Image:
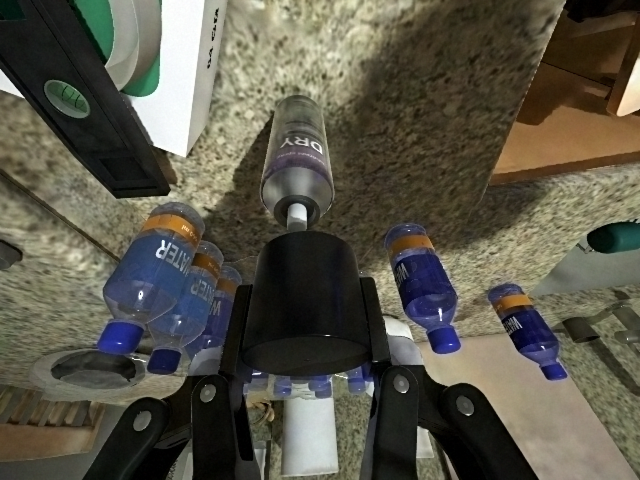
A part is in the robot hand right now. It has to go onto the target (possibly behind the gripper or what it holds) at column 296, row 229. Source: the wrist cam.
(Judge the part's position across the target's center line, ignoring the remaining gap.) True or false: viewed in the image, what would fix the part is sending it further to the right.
False
